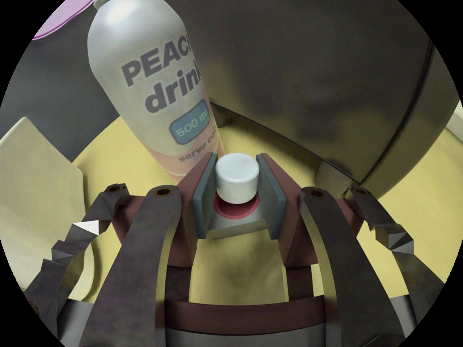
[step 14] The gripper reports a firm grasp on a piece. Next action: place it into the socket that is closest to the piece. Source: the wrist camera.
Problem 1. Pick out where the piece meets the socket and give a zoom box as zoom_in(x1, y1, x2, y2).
zoom_in(180, 130, 280, 230)
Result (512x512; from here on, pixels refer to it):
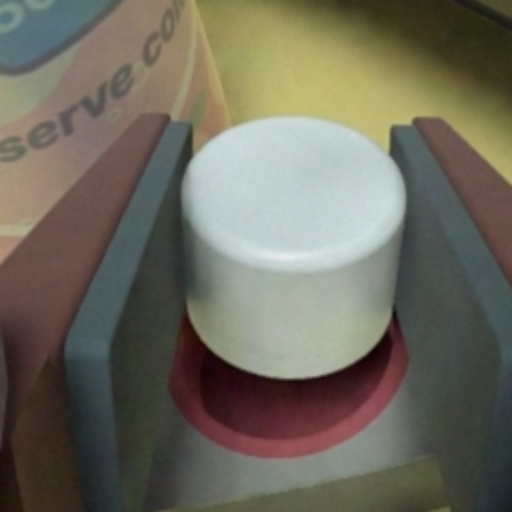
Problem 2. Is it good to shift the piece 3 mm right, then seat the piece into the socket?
No. That move goes the wrong way. Tilt the piece's upper end 14° left and 8° towards the camera, pivoting on its bottom. Shift the piece 3 mm left. Then push it straight in.
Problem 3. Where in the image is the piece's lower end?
[289, 296]
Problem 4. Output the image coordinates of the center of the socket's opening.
[284, 337]
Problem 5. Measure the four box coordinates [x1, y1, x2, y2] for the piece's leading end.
[187, 224, 391, 379]
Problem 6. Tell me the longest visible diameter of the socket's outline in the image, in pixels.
217 px
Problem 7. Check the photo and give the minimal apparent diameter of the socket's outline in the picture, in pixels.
191 px
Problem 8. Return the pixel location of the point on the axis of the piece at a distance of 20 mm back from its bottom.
[294, 178]
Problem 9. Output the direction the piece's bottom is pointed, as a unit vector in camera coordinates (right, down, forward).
[0.00, 0.72, 0.70]
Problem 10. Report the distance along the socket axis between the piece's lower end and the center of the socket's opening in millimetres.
12 mm
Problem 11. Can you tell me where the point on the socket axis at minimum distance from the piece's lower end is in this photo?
[269, 297]
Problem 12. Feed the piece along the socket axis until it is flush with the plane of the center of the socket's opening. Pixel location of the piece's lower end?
[303, 336]
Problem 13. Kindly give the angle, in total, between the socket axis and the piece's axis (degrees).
16°
